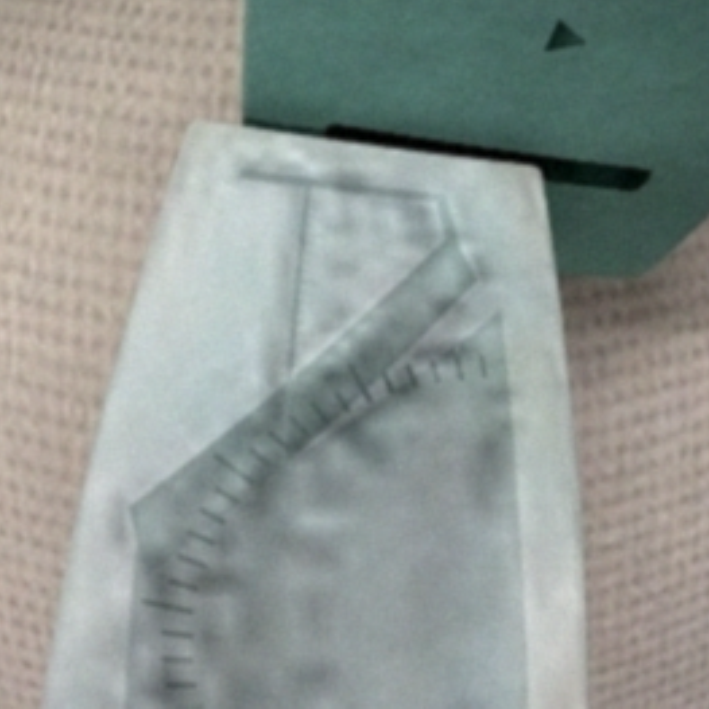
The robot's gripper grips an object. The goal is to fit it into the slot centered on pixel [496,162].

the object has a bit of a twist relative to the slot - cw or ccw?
ccw

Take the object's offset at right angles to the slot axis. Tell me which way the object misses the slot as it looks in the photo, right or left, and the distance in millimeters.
Left, 30 millimeters

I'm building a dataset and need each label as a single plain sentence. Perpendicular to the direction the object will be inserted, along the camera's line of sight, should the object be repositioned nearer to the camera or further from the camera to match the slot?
It should be repositioned further from the camera.

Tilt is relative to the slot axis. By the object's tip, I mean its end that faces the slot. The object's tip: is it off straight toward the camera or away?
Away, by 6°.

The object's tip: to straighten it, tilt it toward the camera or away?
Toward, by 6°.

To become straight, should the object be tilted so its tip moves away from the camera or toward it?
It should be tilted so its tip moves toward the camera.
